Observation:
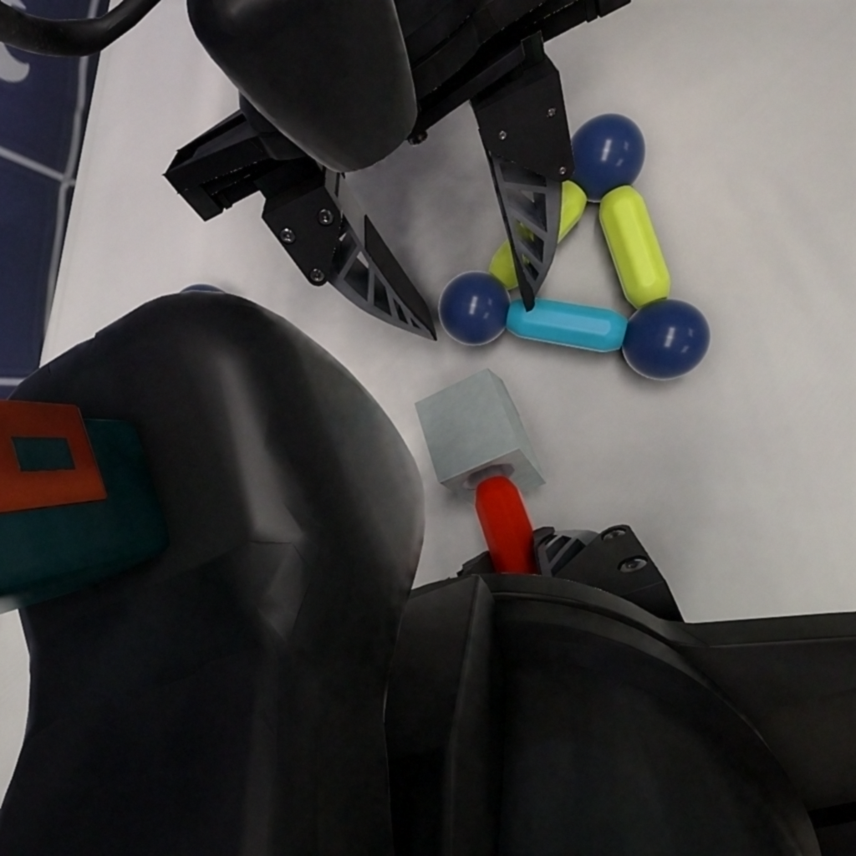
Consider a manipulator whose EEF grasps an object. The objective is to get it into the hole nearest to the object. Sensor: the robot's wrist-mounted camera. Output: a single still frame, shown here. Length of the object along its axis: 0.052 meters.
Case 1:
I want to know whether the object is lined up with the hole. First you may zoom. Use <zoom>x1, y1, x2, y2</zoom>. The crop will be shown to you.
<zoom>400, 460, 580, 640</zoom>
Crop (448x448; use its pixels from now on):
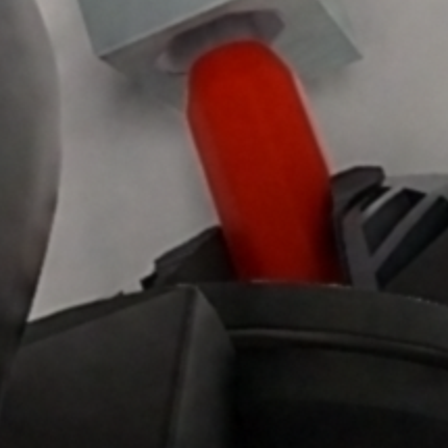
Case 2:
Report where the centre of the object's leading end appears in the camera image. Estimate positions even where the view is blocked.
(228, 58)
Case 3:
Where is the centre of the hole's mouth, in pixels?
(221, 43)
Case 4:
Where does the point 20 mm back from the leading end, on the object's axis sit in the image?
(269, 173)
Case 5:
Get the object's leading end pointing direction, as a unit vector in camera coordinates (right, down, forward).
[-0.24, -0.83, 0.51]
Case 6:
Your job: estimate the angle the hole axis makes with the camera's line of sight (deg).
70 degrees
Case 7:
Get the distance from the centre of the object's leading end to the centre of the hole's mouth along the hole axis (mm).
2.6 mm
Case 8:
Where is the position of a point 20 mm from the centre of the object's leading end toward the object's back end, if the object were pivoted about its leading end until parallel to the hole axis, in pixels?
(270, 174)
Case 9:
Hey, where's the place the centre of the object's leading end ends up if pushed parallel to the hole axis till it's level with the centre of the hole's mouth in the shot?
(223, 44)
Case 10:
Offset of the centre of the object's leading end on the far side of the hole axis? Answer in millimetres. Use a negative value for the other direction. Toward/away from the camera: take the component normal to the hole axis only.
0.5
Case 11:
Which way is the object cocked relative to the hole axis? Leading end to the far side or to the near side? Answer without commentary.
Far side
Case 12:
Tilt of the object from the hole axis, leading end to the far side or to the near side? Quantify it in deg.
Far side, 3 degrees
